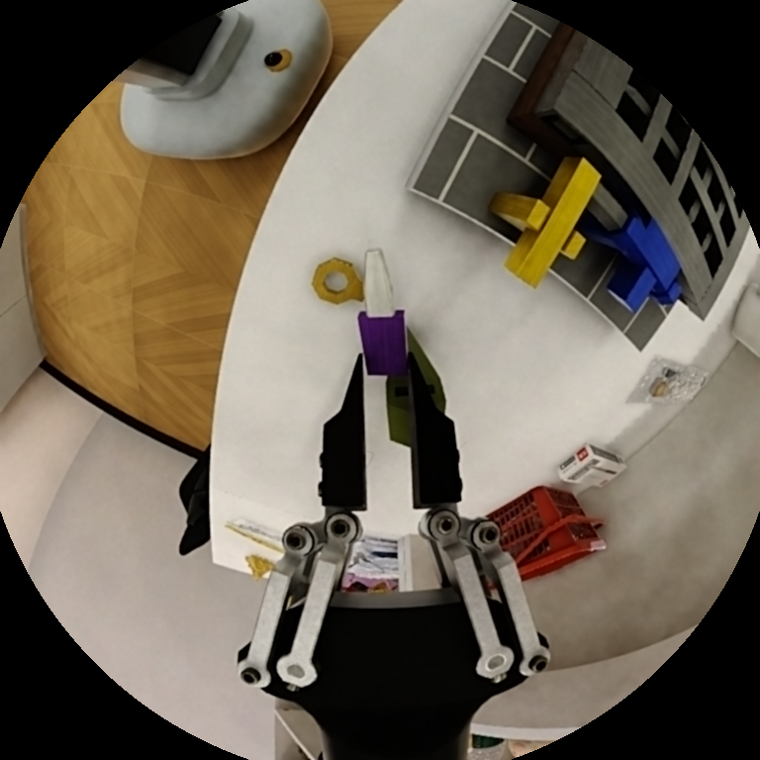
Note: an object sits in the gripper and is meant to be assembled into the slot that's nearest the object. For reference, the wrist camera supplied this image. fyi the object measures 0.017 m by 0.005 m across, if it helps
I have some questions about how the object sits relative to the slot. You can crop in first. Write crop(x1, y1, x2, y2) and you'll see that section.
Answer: crop(260, 220, 510, 470)
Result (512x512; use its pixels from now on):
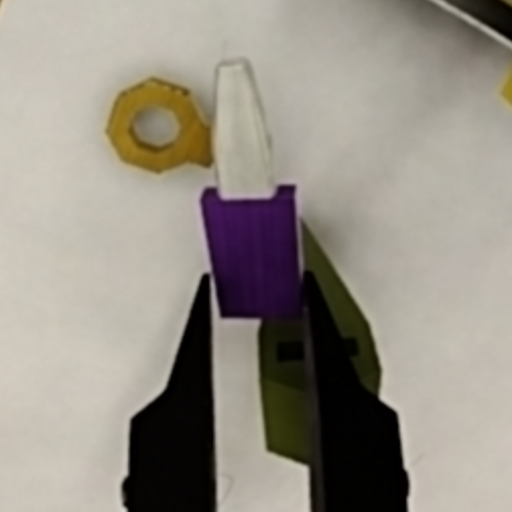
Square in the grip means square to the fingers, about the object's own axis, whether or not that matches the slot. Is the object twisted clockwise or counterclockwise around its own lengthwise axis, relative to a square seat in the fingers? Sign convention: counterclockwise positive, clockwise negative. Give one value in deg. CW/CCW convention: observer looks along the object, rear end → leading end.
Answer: -8
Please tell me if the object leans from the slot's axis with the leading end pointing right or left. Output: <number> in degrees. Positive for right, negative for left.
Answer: +1
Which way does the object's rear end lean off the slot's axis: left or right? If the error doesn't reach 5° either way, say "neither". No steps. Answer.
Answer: neither
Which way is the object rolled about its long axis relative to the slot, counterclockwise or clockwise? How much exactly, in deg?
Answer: clockwise, 8°
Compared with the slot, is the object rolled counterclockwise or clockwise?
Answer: clockwise
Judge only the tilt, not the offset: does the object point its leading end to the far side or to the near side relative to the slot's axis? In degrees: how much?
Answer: far side, 1°
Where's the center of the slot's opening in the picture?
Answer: (317, 349)
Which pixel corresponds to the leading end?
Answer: (262, 312)
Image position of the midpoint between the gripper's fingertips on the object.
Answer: (258, 276)
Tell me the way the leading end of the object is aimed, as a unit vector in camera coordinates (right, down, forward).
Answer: [0.11, 0.75, 0.66]
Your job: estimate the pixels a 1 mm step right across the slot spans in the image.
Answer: 4.6
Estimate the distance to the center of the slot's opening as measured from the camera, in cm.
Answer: 12.4 cm
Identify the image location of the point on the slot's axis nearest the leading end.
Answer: (317, 307)
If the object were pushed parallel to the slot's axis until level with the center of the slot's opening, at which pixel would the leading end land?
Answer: (265, 353)
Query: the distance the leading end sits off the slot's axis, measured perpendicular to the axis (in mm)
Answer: 11.3 mm
